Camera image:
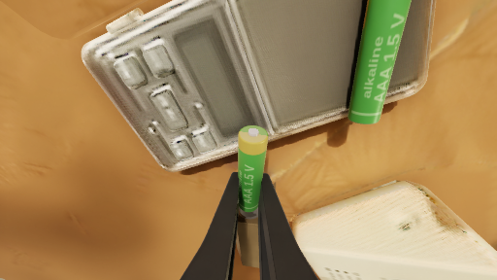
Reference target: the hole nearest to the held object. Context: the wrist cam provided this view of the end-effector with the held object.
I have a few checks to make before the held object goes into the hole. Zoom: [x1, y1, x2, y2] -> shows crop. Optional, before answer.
[190, 120, 340, 270]
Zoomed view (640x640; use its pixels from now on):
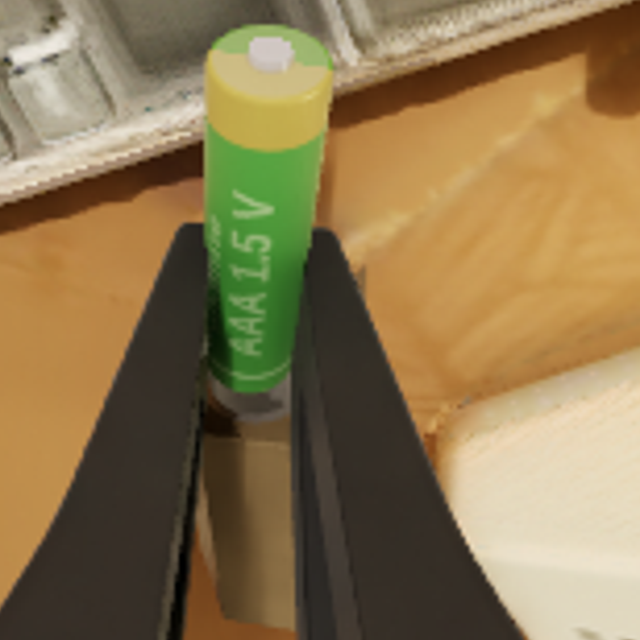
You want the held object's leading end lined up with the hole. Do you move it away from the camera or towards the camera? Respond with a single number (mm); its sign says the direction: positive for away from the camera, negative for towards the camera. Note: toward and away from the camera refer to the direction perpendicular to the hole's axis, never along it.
3.5
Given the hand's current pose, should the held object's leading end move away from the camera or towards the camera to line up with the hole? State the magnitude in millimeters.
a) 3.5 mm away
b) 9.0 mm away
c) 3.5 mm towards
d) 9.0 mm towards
a
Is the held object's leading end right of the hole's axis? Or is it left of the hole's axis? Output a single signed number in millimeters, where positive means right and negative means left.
-0.6
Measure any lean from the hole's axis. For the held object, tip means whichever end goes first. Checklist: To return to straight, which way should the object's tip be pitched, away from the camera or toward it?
The tip should be pitched 11° toward the camera.
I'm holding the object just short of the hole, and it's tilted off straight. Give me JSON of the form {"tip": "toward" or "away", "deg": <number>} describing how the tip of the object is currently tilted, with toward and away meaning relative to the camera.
{"tip": "away", "deg": 11}
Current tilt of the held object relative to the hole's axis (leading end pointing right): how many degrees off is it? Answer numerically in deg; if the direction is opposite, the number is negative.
-5
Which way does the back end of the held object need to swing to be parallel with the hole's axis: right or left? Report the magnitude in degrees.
Left, 5°
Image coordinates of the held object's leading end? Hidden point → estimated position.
x=249, y=354
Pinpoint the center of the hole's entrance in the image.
x=256, y=374
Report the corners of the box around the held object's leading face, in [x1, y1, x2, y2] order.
[204, 315, 294, 396]
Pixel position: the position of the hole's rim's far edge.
x=253, y=338
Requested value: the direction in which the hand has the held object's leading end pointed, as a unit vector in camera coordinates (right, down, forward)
[-0.04, 0.76, 0.64]
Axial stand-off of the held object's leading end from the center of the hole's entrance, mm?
7.6 mm
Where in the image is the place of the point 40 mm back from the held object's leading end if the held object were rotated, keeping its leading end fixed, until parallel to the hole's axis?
x=221, y=44
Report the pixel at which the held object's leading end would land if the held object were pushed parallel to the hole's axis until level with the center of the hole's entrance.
x=253, y=398
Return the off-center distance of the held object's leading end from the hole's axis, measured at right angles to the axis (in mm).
3.6 mm
